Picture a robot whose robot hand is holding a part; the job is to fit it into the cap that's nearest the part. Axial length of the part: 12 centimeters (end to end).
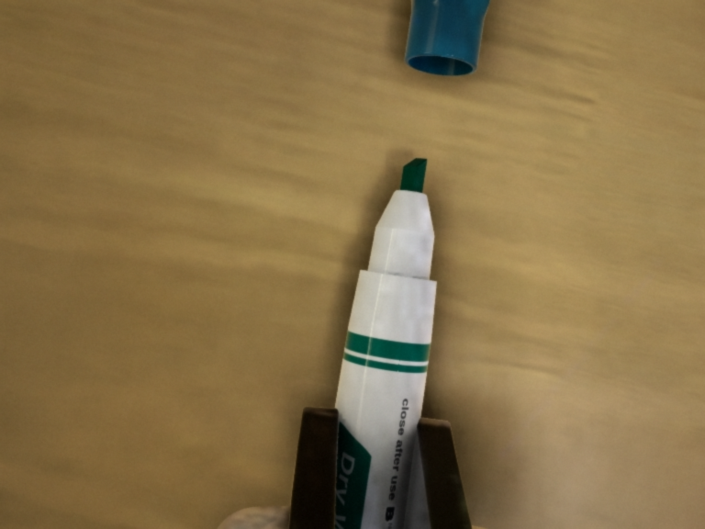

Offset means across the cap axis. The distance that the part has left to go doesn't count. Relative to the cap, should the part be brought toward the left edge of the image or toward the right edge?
It should be brought toward the right edge.
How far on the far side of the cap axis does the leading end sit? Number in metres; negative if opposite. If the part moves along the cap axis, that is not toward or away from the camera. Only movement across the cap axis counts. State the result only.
0.0021
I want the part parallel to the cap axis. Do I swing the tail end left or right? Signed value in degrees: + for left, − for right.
0
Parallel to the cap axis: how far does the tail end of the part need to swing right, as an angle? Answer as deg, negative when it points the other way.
0
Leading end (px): (418,156)
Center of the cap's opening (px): (440,65)
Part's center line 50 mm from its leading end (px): (381,399)
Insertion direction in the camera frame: [0.14, -0.99, -0.01]
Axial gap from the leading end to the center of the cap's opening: 0.0183 m
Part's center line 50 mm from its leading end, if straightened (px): (383,399)
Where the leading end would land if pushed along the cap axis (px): (431,67)
